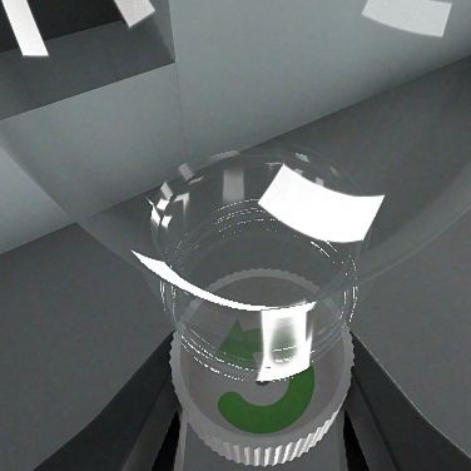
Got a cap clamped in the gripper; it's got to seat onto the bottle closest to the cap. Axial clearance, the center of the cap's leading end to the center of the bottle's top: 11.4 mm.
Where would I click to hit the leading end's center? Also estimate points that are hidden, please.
x=262, y=349
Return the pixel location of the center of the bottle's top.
x=260, y=298
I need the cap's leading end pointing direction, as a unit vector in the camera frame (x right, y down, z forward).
[0.05, -0.60, -0.80]
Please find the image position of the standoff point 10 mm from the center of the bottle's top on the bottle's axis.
x=259, y=328
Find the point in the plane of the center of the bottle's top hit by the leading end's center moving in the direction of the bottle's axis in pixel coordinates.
x=264, y=316
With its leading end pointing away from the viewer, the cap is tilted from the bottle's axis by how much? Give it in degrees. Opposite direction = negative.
-6
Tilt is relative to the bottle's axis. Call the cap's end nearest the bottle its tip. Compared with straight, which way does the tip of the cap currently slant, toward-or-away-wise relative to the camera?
Toward the camera
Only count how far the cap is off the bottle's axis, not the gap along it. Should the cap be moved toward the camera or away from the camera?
away from the camera
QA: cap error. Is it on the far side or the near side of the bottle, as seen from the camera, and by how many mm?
Near side, 3.2 mm
